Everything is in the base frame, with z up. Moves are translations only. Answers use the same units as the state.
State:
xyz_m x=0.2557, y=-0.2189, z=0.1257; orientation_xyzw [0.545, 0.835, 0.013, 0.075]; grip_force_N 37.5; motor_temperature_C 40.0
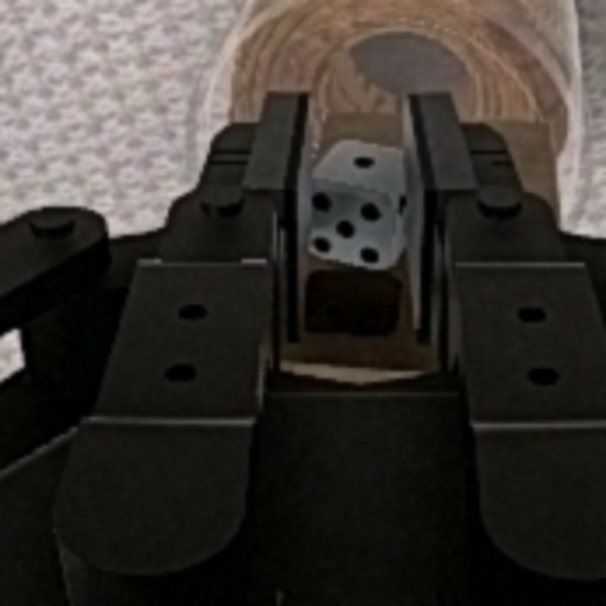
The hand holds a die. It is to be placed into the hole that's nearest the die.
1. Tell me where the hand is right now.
x=0.2557, y=-0.2189, z=0.1257
